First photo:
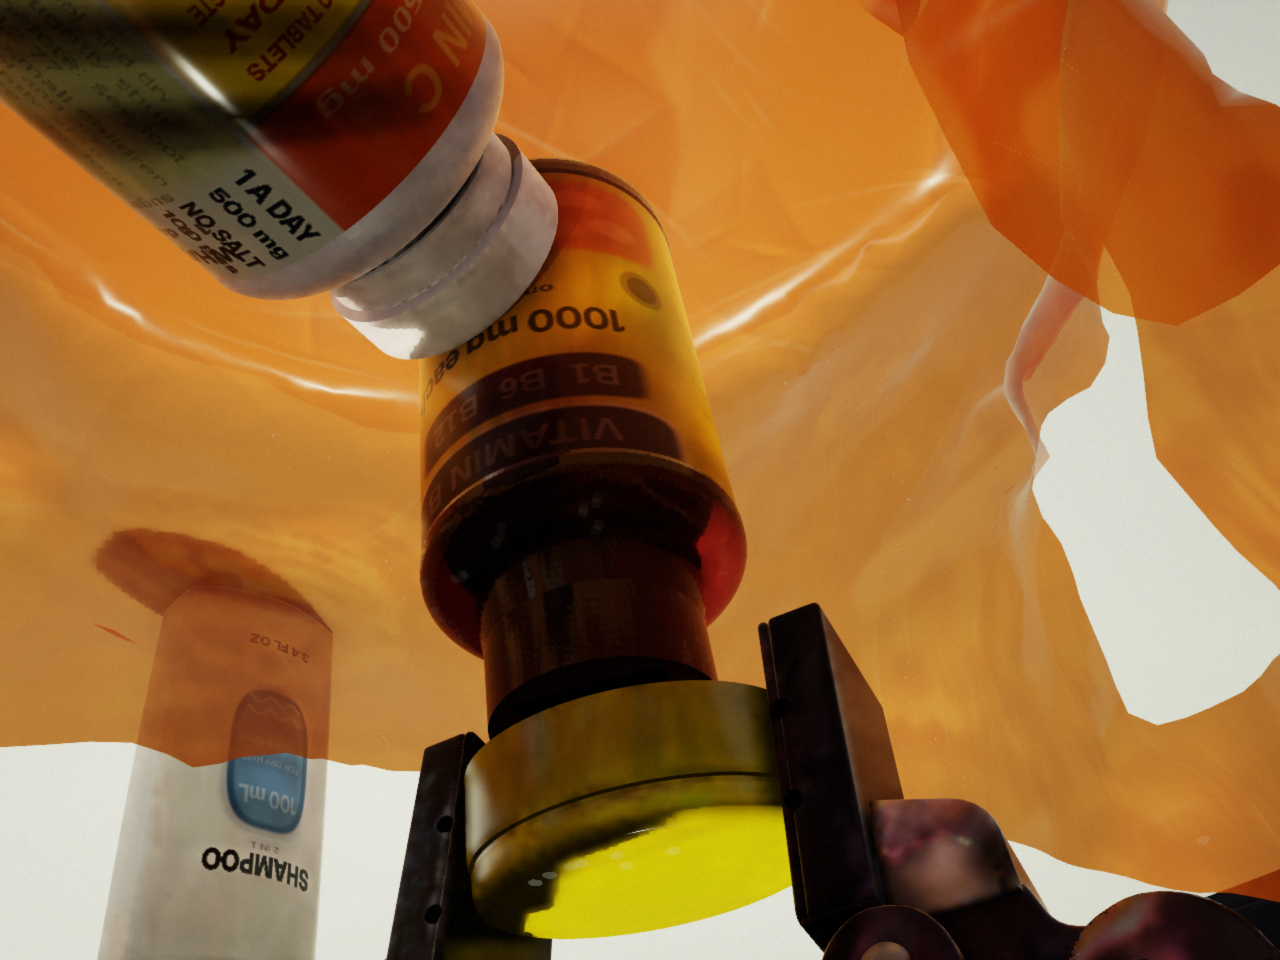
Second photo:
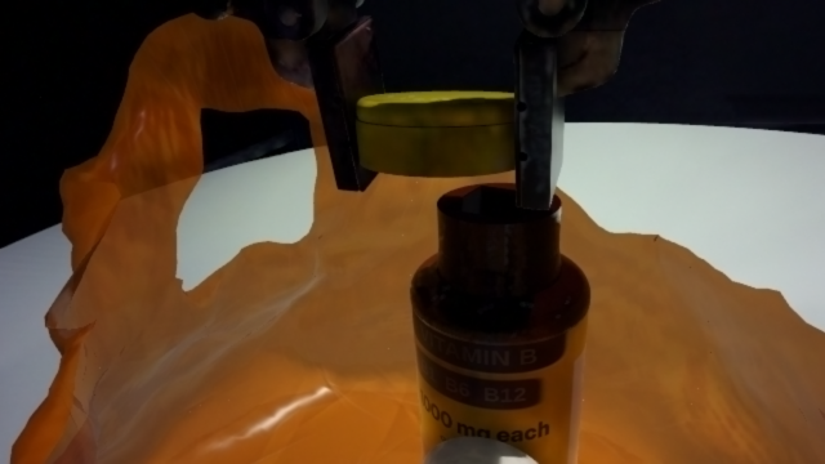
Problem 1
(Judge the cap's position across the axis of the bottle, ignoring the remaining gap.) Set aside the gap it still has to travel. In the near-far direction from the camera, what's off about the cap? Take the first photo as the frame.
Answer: It's too near the camera.
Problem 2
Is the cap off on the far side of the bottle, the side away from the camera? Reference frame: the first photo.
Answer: No
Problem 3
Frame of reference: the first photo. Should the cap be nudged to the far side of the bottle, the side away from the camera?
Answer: Yes
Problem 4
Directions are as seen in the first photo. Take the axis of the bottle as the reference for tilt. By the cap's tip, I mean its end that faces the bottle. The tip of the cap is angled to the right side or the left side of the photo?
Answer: It is angled to the left side.
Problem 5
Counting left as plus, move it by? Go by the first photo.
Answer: 3.0 mm
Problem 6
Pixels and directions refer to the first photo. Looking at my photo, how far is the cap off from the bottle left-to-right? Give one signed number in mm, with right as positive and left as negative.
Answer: +3.0 mm
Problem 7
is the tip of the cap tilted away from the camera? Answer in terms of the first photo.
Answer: no
